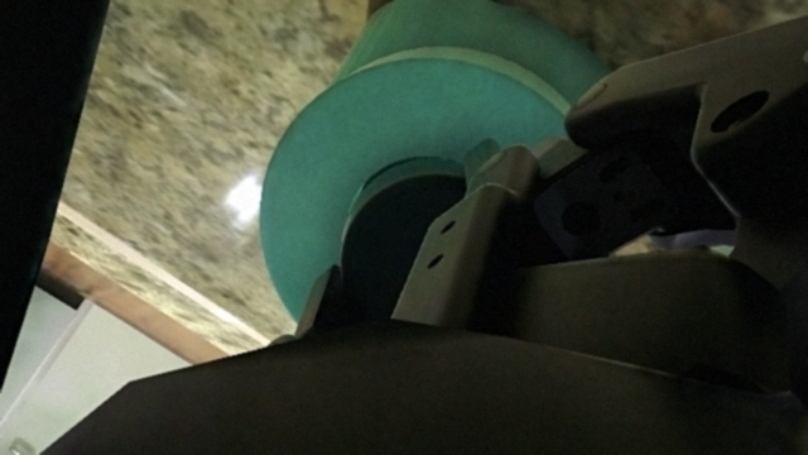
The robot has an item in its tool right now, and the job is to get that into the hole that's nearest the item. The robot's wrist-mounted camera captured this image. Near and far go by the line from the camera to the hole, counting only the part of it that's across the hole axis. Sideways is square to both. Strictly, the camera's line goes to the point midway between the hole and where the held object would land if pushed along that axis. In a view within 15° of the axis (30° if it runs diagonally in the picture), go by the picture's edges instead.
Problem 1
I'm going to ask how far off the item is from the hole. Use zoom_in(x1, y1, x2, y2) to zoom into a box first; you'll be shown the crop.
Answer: zoom_in(240, 85, 610, 455)
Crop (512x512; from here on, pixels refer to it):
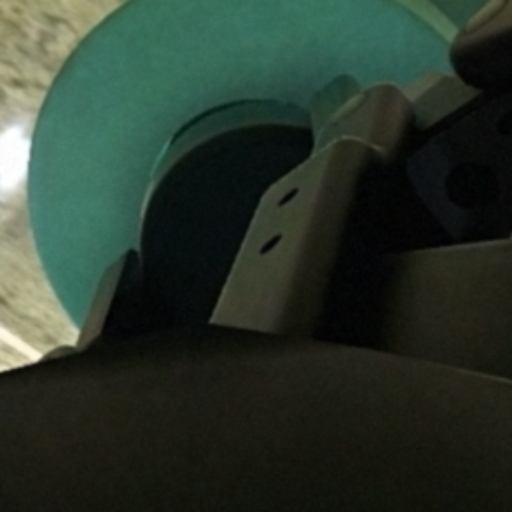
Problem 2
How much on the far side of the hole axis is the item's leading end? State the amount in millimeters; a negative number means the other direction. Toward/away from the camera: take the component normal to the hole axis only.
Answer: -3
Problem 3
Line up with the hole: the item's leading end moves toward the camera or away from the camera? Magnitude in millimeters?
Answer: Away, 3 mm
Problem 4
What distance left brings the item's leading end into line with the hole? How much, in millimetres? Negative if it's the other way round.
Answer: 1
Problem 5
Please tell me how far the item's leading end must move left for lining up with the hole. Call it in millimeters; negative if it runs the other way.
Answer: 1
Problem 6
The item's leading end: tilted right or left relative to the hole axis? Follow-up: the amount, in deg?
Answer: Left, 11°
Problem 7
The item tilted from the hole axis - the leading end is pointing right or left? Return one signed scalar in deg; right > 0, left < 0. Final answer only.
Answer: -11
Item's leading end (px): (264, 220)
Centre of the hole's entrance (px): (262, 215)
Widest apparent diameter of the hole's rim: 241 px
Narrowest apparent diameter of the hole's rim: 221 px
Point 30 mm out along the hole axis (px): (231, 286)
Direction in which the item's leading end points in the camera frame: [-0.02, -0.35, 0.94]
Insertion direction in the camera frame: [0.18, -0.33, 0.93]
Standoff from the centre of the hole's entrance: 8 mm
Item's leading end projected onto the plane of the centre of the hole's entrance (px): (272, 203)
